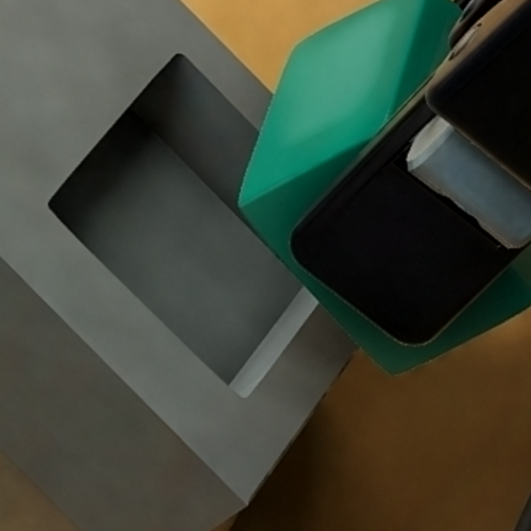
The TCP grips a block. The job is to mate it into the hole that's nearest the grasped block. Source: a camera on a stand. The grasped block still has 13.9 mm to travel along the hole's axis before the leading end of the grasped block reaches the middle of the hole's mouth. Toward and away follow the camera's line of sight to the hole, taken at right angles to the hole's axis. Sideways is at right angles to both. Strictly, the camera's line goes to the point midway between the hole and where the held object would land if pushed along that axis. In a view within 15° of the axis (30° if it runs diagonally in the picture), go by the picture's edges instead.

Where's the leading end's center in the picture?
(339, 210)

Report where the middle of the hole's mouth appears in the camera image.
(209, 221)

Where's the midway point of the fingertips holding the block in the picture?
(398, 203)

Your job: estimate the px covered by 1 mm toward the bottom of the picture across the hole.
7.5

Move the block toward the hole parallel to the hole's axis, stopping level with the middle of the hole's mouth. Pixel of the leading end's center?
(277, 257)

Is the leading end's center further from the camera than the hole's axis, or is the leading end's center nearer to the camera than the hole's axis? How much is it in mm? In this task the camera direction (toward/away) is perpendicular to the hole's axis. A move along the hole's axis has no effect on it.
Further, 6.0 mm

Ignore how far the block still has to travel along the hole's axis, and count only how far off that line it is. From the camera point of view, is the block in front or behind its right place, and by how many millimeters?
Behind, 6.0 mm

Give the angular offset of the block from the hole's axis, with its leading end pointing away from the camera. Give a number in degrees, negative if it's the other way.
-10

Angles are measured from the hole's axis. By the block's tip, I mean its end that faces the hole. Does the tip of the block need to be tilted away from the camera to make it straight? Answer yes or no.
yes

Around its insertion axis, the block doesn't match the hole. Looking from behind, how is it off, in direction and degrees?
Counter-clockwise by 10°

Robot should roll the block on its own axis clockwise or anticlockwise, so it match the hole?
clockwise

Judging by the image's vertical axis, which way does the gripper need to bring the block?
Up

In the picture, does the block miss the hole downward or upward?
It misses downward in the picture.

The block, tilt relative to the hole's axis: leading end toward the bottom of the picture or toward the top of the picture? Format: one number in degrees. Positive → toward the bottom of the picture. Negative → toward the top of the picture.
-11

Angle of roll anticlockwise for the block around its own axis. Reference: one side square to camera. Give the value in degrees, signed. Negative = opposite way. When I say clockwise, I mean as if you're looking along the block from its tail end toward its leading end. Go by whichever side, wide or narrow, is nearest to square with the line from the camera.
28

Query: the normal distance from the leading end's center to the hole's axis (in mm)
11.2 mm
